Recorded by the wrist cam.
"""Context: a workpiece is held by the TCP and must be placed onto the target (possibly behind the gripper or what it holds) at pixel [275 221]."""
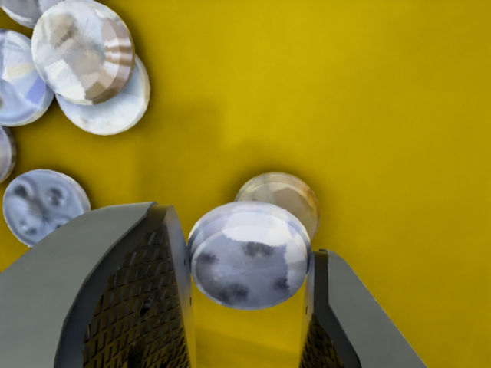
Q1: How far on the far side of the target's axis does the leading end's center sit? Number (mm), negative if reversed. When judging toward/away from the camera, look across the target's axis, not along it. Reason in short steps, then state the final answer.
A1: Leading end at (248, 249), target at (275, 221)
Gap along the axis ≈ 28.4 mm
Pushed straight on, it lands at (256, 205)
Its miss has a component of 13.6 px to the near side
Scale that way ≈ 3.33 px/mm
Offset = 13.6 / 3.33 = 4.1 mm
Final answer: -4.1

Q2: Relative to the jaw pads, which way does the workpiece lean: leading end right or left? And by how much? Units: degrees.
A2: left, 2 degrees

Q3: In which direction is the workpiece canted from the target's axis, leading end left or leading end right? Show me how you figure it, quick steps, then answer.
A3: Leading end at (248, 249)
10 mm back along its center line: (248, 284)
If it were straight, that would be at (244, 272)
The difference has a component of 4.7 px right
At about 5.28 px/mm, that's 4.7 / 5.28 = 0.9 mm
Its back end leans asin(0.9 / 10) = 5° that way, so its leading end points left
Final answer: left

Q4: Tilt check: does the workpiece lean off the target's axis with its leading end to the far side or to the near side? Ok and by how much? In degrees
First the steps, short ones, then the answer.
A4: If it were straight, the workpiece would be seen about 25° from end-on
It's seen about 42° from end-on
Its back end leans 42 - 25 = 17° to the far side, so its leading end points to the near side
Final answer: near side, 17 degrees

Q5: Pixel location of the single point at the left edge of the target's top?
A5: (234, 217)

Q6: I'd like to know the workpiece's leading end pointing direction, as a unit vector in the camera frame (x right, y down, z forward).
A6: [0.01, -0.54, 0.84]
